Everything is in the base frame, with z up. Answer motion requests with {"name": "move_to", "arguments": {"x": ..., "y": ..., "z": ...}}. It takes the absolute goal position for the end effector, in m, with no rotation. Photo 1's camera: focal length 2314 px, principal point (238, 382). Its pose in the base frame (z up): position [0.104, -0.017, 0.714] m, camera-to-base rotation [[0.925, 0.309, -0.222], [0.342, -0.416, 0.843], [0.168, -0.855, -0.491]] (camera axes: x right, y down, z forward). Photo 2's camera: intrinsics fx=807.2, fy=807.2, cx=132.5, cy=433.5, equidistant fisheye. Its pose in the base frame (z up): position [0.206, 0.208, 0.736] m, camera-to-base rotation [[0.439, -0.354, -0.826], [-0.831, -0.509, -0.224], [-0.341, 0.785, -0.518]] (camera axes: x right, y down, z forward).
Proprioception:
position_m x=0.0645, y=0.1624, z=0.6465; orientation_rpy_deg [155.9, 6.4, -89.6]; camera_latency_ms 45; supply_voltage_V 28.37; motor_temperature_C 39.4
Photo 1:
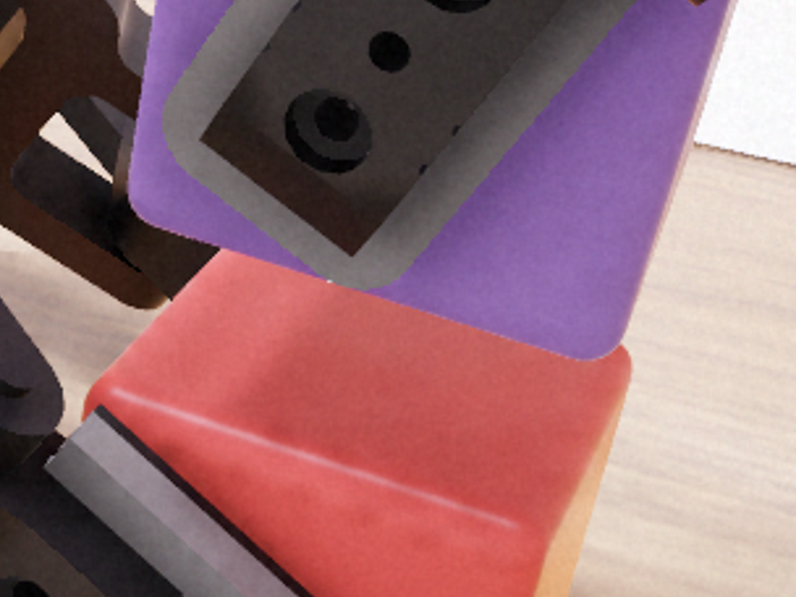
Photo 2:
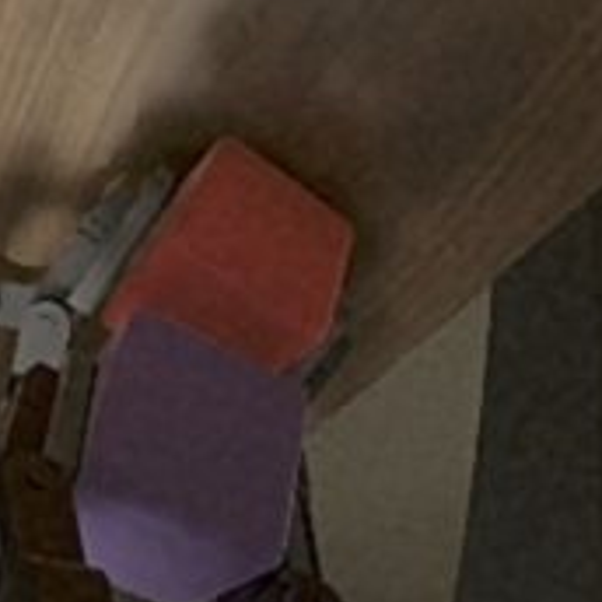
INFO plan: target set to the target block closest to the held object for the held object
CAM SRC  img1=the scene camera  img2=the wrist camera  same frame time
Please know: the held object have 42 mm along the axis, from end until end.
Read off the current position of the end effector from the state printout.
x=0.0645, y=0.1624, z=0.6465

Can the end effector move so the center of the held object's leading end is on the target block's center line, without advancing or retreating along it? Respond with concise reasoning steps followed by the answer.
Now at x=0.0645, y=0.1624, z=0.6465
Move by x=-0.0002, y=0.0000, z=0.0000
x: 0.0645 - 0.0002 = 0.0643
y: 0.1624 + 0.0000 = 0.1624
z: 0.6465 + 0.0000 = 0.6465
Answer: {"name": "move_to", "arguments": {"x": 0.0643, "y": 0.1624, "z": 0.6465}}
